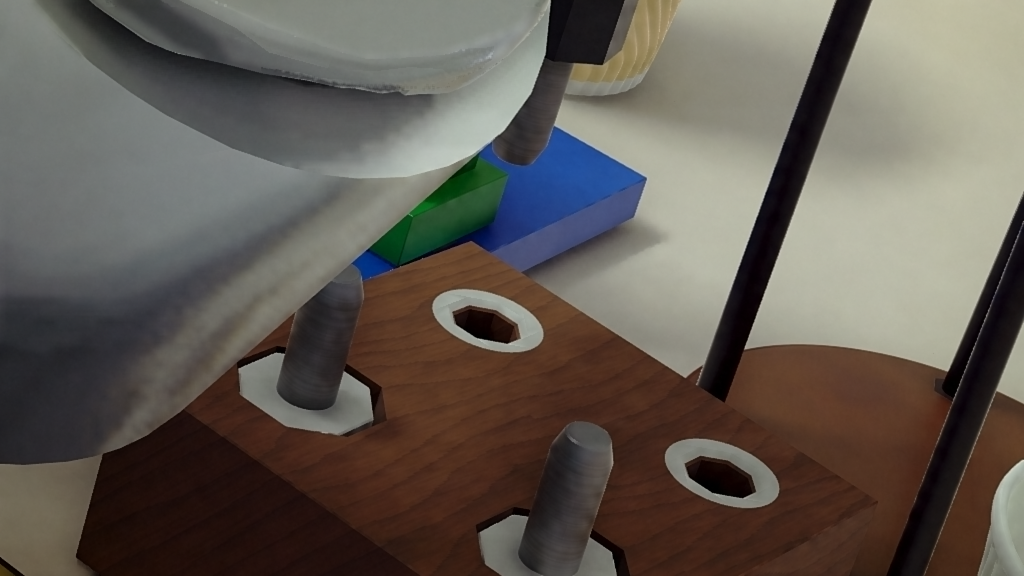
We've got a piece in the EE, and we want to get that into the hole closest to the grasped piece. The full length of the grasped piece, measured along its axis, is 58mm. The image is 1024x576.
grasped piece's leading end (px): (512, 156)
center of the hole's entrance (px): (488, 320)
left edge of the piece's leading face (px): (489, 148)
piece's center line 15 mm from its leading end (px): (538, 79)
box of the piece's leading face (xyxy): [489, 143, 535, 168]
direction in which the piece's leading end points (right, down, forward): [-0.28, 0.84, 0.46]
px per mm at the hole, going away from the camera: 2.7

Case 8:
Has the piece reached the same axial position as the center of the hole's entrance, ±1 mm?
no
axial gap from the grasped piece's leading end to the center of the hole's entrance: 0.030 m
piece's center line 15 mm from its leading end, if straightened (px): (537, 79)
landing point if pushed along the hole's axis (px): (465, 304)

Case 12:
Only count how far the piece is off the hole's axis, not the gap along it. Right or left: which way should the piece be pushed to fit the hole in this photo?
It should be pushed to the right.

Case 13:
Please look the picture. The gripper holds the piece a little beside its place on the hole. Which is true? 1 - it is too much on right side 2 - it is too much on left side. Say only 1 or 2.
2

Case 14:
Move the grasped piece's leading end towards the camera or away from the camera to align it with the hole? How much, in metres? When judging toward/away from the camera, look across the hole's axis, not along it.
0.003 m towards

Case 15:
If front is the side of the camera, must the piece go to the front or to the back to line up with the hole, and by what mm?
To the front, 3 mm.

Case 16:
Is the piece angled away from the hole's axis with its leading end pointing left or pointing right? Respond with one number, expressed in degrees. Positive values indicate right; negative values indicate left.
-1

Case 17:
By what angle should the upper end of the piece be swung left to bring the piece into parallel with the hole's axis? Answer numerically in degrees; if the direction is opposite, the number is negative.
1
